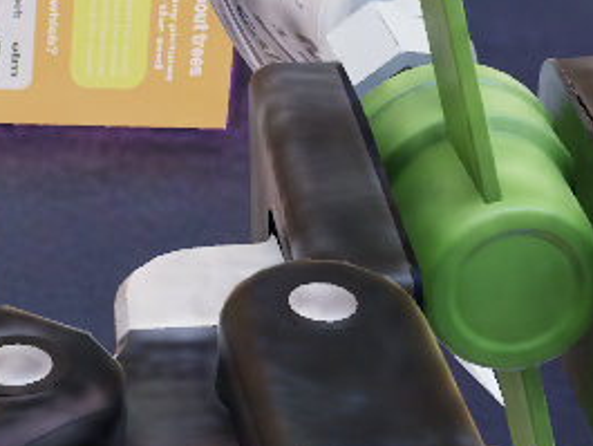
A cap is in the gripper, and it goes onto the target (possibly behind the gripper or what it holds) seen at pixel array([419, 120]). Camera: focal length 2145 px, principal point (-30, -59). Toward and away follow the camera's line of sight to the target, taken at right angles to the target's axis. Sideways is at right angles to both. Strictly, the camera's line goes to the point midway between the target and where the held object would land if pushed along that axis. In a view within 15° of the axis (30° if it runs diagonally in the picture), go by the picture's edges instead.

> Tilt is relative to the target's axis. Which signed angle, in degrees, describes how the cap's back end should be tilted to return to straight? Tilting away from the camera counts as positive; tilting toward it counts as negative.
-3.0°

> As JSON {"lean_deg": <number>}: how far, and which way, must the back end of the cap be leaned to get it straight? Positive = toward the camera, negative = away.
{"lean_deg": 3.0}
